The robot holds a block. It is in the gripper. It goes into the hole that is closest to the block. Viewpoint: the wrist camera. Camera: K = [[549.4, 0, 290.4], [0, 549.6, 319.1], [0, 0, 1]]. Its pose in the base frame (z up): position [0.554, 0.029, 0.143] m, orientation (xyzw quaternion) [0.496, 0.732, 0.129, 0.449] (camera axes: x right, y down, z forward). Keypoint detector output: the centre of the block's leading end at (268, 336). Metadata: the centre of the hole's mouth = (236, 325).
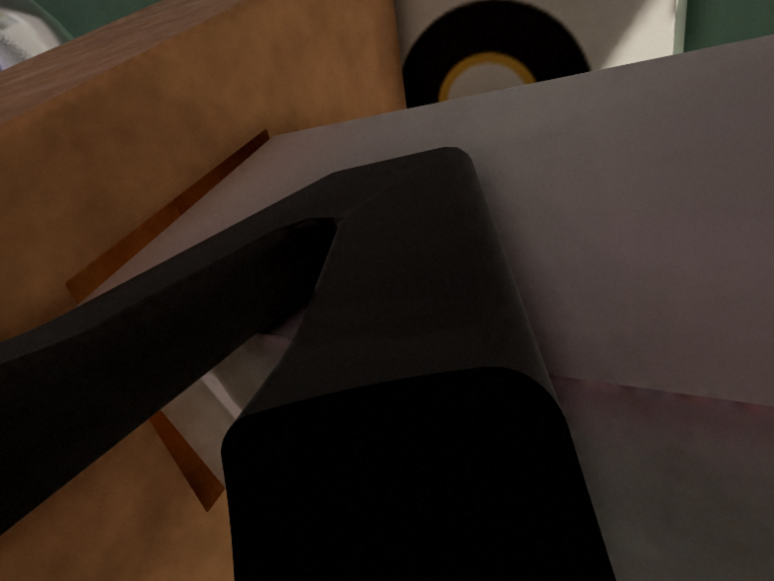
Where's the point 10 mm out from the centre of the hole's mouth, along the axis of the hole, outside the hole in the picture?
(283, 337)
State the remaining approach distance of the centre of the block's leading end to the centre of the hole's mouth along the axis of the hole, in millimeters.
7 mm
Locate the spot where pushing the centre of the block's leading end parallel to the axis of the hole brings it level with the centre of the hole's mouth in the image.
(236, 328)
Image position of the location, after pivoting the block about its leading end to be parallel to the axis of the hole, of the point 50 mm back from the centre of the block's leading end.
(620, 422)
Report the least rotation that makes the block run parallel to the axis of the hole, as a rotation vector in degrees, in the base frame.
[-3, -1, -12]
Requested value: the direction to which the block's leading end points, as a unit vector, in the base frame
[0.60, -0.80, -0.05]
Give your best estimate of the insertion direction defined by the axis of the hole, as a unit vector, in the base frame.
[0.42, -0.91, 0.00]
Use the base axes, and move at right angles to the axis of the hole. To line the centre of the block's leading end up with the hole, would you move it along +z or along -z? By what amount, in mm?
0 mm
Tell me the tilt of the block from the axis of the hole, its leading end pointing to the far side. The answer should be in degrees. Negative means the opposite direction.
11
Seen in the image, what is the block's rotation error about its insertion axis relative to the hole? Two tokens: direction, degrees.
anticlockwise 3
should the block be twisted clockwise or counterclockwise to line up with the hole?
clockwise
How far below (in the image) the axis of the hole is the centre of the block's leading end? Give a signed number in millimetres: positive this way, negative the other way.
0
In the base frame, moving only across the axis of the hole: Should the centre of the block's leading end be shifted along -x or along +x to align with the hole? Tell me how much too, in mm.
0 mm
